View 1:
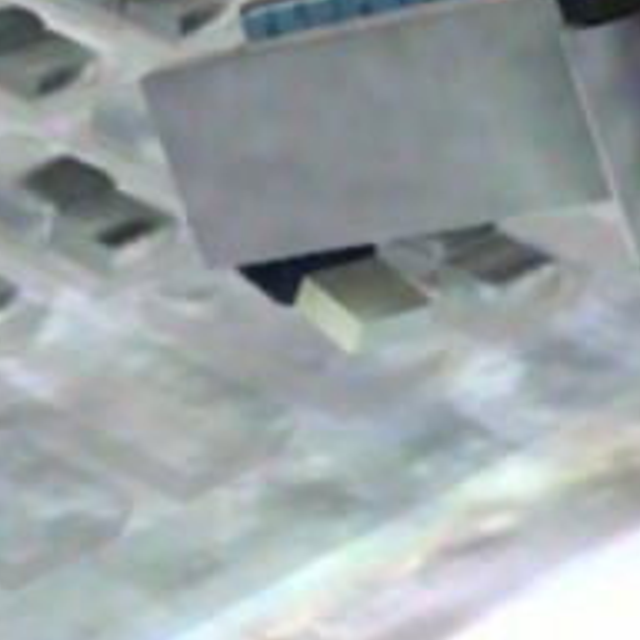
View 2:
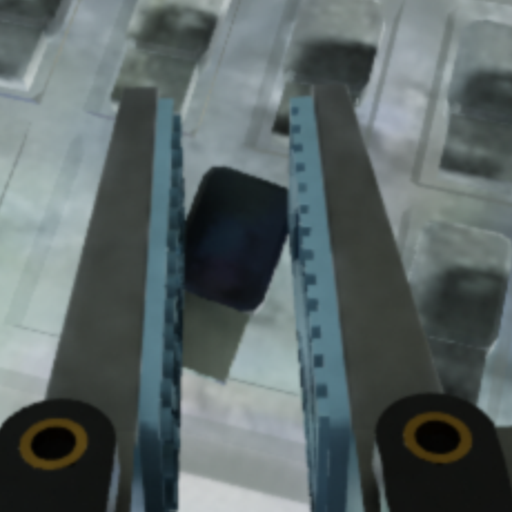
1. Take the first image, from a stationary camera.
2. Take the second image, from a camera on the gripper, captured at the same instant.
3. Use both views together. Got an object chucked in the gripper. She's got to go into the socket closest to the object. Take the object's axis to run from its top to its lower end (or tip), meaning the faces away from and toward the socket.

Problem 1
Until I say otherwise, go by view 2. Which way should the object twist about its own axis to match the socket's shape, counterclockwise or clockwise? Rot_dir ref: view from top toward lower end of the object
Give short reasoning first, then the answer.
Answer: Across its lower end, its midline runs from (175, 261) to (268, 295)
Matched to the socket, that would run from (173, 265) to (269, 290)
So it's rolled about 6° clockwise
Answer: Counterclockwise

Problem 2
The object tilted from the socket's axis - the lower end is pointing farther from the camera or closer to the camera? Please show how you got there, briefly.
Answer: If it were straight, the object would be seen about 23° from end-on
It's seen about 11° from end-on
Its top leans 23 - 11 = 12° closer to the camera, so its lower end points farther from the camera
Answer: Farther

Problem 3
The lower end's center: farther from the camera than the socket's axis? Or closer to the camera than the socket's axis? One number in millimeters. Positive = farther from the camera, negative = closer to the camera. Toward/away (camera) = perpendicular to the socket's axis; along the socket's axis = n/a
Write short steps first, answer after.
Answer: View 2: lower end at (221, 278), socket at (269, 276)
View 1: lower end at (301, 284), socket at (293, 313)
Let g be the gap along the axis, d the offset away from view 2's camera, and s the offset to the right in view 2
s ≈ -7.2 mm
In view 2 it looks -0.1 mm out along the axis: 0.4 g + 0.92 d + 0.04 s = -0.1
In view 1 it looks 3.4 mm out along the axis: 0.88 g + 0.16 d + 0.45 s = 3.4
Solving: g = 8.2 mm, d = -3.3 mm
Answer: -3.3

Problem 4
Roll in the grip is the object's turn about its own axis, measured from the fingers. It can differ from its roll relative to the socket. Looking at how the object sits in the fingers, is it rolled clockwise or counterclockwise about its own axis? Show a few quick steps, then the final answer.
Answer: Across its lower end, its midline runs from (175, 261) to (268, 295)
Square in the fingers, that would run from (172, 279) to (270, 277)
So it's rolled about 21° clockwise
Answer: Clockwise

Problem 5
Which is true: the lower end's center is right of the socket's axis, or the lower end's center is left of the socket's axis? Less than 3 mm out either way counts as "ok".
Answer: Left

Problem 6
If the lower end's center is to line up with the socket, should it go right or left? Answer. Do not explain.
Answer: Right
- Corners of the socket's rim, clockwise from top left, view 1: (129, 286), (239, 236), (459, 340), (351, 395)
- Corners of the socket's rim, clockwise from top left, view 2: (236, 165), (356, 191), (305, 397), (176, 365)
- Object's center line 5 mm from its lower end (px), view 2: (220, 271)
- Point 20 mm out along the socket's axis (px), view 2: (267, 218)
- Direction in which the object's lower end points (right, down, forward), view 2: [0.01, 0.28, 0.96]
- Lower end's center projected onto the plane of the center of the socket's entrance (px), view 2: (224, 299)
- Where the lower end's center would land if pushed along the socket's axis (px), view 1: (296, 345)
